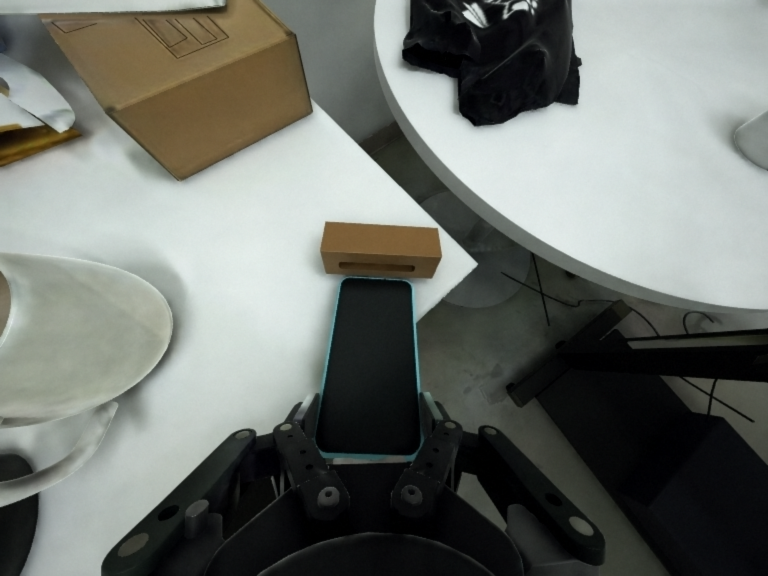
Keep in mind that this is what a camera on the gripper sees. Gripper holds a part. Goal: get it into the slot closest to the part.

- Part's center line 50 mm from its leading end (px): [374, 325]
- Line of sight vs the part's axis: 52 degrees
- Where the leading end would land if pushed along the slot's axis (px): [376, 273]
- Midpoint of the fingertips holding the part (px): [370, 399]

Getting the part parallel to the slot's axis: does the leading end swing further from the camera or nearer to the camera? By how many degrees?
Nearer, 5 degrees

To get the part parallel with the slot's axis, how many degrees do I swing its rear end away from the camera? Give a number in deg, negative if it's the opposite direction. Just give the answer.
+5
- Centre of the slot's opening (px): [377, 267]
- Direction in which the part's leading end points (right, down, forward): [0.02, -0.81, 0.59]

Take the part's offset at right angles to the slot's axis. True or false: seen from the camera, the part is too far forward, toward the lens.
False

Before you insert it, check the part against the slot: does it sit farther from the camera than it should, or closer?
Farther
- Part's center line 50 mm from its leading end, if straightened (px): [375, 328]
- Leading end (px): [376, 279]
